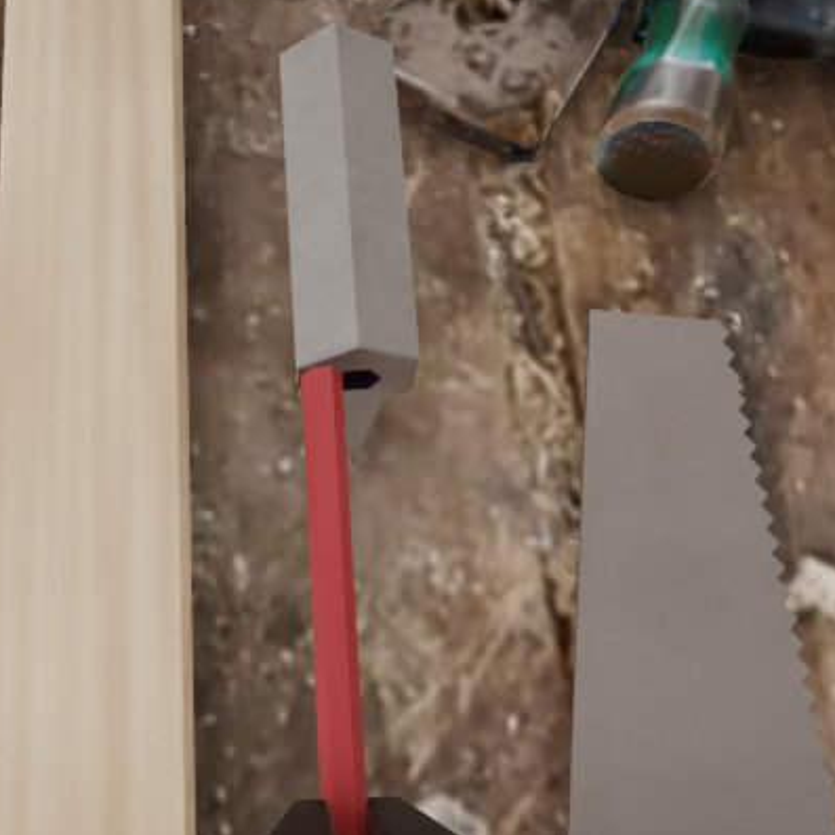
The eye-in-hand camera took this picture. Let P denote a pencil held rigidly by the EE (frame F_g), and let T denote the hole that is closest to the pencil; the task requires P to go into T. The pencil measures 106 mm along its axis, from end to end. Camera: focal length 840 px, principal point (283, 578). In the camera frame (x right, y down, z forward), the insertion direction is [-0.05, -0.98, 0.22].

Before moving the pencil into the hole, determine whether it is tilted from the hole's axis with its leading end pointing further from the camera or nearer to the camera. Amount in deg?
1° further
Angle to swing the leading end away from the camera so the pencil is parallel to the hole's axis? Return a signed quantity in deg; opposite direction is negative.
-1
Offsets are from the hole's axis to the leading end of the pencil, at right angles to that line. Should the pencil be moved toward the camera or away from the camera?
away from the camera
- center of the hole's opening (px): (357, 380)
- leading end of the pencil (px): (321, 375)
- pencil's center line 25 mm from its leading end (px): (330, 538)
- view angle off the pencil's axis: 63°
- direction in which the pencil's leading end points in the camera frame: [-0.04, -0.97, 0.23]
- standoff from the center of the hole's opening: 2.5 mm
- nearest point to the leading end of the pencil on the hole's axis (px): (358, 395)
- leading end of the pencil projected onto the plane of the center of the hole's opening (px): (320, 359)
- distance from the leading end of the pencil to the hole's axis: 9.6 mm
